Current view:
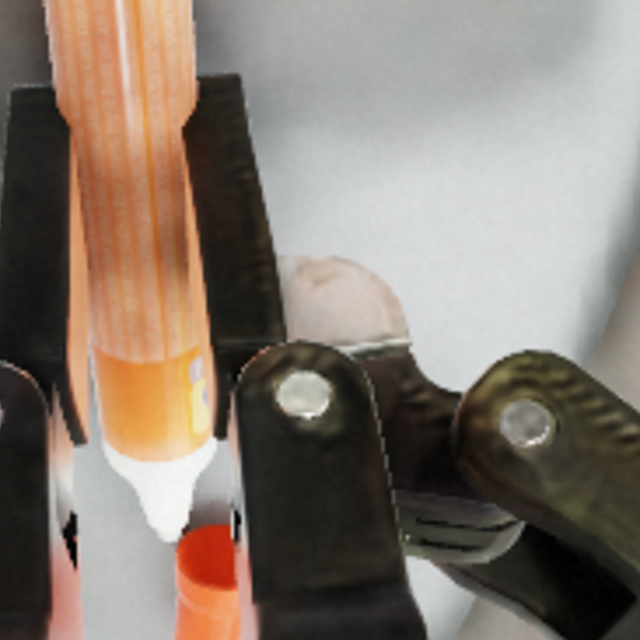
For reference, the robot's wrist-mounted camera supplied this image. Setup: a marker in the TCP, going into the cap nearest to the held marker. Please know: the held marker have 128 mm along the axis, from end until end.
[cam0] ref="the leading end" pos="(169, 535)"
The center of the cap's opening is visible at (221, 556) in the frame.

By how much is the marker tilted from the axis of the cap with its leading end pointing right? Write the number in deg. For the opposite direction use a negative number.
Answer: +7
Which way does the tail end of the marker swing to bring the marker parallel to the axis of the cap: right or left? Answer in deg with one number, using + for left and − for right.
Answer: -7
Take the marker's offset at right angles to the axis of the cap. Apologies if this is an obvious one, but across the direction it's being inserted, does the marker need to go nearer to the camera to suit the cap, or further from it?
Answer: nearer
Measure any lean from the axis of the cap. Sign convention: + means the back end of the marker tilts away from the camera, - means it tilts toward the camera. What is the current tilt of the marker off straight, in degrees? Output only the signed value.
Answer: -5
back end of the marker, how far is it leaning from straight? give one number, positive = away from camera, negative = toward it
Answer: -5°
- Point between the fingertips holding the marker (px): (131, 133)
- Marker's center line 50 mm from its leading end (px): (147, 311)
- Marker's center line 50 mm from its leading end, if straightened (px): (197, 294)
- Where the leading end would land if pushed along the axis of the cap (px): (169, 541)
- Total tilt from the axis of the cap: 8 deg
